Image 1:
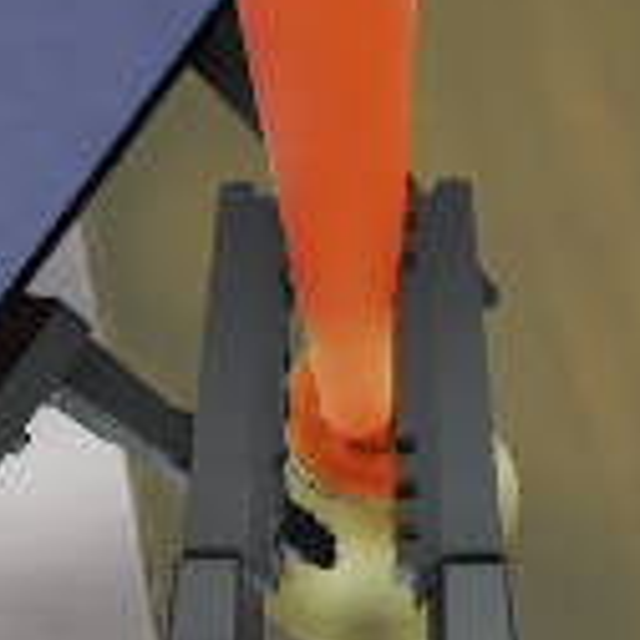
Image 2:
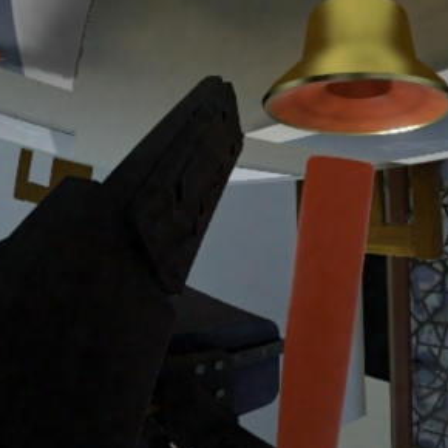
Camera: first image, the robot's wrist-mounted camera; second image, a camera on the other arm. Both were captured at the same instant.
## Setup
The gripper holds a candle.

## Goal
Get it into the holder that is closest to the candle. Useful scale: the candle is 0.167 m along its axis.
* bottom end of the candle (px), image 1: (356, 405)
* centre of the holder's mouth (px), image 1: (374, 411)
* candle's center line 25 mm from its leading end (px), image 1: (354, 375)
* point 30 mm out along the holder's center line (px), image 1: (377, 347)
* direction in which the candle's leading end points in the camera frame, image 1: [0.07, 0.14, 0.99]
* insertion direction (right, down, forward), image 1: [0.06, 0.29, 0.95]
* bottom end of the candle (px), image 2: (341, 160)
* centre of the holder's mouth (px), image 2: (359, 113)
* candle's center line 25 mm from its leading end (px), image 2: (323, 301)
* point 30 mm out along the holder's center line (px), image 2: (363, 283)
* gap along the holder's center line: 8.7 mm
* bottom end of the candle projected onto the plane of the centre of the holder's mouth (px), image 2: (341, 111)
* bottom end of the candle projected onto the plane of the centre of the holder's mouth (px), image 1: (356, 421)
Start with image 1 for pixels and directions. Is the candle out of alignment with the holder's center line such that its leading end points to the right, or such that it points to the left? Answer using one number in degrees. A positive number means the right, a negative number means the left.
+1
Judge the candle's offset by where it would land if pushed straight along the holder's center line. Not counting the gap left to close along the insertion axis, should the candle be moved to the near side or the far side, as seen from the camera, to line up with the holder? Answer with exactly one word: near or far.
far
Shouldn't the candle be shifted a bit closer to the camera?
No
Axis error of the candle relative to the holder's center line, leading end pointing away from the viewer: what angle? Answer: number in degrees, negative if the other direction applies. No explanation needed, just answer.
+9
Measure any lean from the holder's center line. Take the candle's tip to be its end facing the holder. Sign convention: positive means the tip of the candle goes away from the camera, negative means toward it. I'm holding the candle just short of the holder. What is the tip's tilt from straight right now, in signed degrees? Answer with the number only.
9
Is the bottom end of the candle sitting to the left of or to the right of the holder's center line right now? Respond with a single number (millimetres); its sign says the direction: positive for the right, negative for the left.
-3.1
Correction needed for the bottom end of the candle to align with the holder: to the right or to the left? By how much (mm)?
3.1 mm right
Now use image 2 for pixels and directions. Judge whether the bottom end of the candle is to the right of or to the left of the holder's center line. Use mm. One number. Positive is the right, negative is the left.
-3.3
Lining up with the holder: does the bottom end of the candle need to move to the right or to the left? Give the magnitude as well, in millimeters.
3.3 mm right
